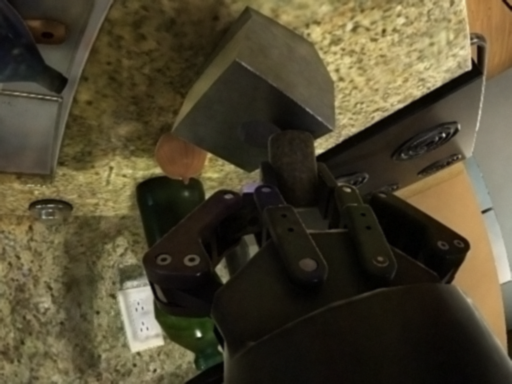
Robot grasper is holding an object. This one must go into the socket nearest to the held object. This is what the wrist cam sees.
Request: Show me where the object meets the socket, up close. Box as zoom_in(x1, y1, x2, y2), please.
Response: zoom_in(220, 10, 420, 210)
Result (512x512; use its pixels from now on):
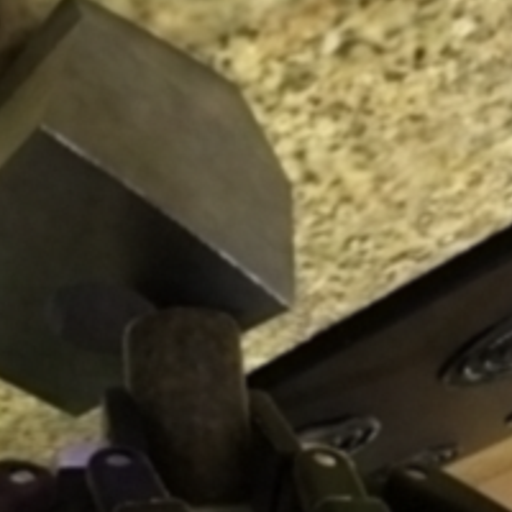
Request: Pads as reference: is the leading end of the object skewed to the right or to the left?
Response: left
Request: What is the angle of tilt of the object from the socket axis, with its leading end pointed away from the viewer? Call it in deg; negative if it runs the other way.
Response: -16
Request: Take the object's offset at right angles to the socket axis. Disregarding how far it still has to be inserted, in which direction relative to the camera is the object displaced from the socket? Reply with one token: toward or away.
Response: toward
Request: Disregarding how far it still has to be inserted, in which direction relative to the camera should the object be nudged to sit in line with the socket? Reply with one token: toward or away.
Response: away
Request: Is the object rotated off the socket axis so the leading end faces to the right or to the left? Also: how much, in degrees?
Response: 12° left
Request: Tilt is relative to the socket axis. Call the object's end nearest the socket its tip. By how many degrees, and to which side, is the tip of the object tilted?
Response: 12° to the left
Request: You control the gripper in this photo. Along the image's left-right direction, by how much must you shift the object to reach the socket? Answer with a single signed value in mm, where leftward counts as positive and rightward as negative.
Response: +20.0 mm
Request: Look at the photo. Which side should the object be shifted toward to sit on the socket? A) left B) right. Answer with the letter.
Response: A
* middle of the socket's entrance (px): (103, 320)
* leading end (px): (180, 322)
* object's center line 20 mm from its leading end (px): (185, 398)
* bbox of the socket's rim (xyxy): [43, 282, 163, 354]
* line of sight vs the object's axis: 70°
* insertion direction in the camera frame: [0.16, -0.90, 0.41]
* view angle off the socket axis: 53°
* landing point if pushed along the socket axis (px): (181, 310)
